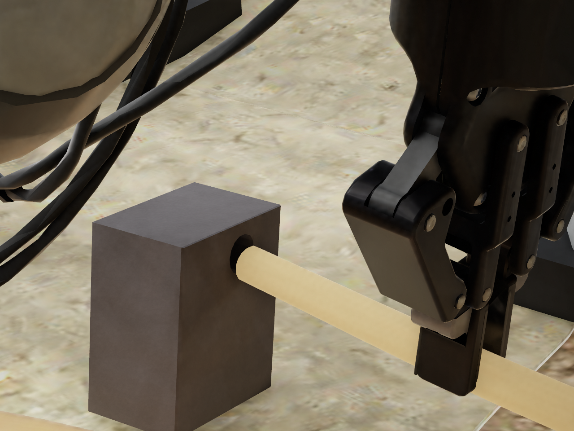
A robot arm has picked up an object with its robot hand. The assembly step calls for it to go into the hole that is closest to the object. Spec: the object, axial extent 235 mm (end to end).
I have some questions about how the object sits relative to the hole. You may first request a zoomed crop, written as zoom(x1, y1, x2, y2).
zoom(190, 170, 370, 350)
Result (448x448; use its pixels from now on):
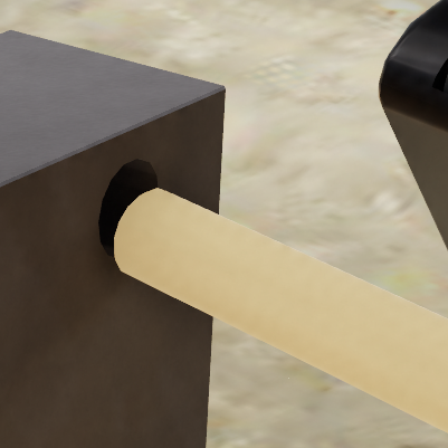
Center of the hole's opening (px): [128, 208]
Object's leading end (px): [137, 228]
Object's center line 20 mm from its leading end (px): [243, 275]
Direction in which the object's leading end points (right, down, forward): [-0.80, -0.33, 0.50]
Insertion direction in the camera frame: [-0.83, -0.22, 0.51]
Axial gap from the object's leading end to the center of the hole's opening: 0.8 mm
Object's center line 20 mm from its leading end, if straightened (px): [248, 259]
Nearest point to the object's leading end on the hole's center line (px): [133, 209]
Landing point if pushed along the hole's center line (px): [133, 227]
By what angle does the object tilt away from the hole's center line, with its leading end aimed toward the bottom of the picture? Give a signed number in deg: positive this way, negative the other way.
-7
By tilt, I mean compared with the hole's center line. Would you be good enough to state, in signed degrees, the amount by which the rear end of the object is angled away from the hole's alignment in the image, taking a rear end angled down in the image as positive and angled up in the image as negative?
+7°
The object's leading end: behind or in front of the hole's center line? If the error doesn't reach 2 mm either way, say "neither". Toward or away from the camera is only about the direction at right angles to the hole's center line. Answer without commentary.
Behind
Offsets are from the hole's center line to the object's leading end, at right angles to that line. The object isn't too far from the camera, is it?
Yes, it is.
